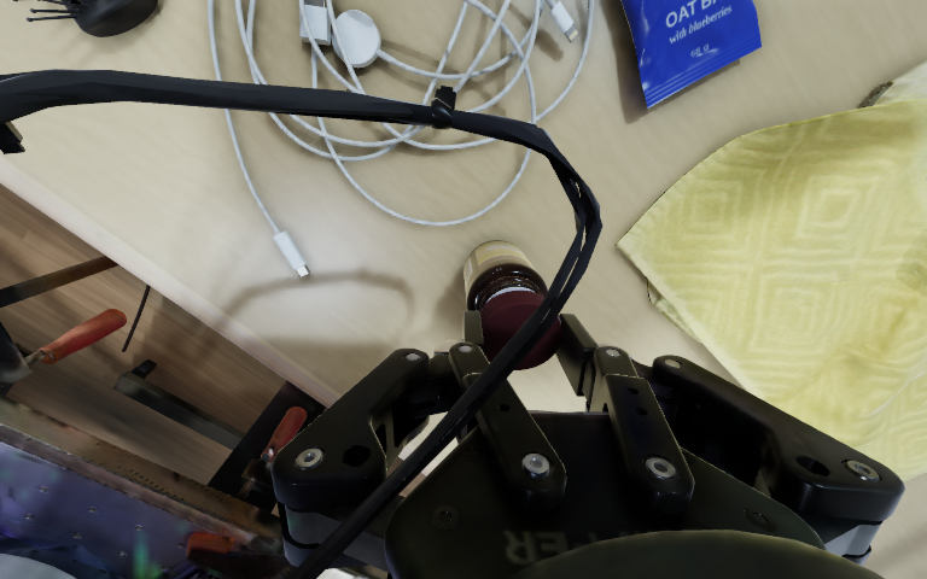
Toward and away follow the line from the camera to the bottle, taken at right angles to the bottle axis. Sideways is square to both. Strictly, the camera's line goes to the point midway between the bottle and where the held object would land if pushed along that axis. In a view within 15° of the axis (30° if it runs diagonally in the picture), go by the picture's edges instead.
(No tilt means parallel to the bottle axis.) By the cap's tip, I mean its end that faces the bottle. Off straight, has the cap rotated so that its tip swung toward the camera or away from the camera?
Toward the camera
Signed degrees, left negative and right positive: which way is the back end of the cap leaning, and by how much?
-6°
